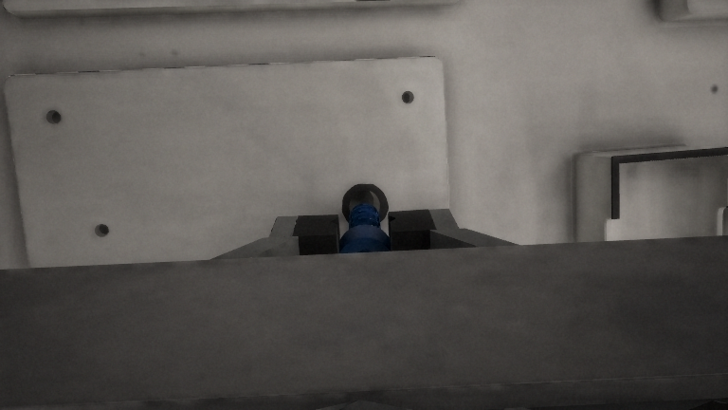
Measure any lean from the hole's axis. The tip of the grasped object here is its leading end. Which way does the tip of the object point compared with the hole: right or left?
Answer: Right
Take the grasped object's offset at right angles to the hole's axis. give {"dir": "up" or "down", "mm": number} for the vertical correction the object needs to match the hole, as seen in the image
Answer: {"dir": "up", "mm": 2.5}
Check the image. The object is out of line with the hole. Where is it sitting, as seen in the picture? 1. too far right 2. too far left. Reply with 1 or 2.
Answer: 2
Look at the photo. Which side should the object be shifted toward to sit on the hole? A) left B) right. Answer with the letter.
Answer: B
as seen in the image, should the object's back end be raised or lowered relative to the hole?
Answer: it should be raised.
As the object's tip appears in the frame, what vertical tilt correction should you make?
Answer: Tip tilted down
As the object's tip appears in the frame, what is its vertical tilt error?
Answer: Tip tilted up
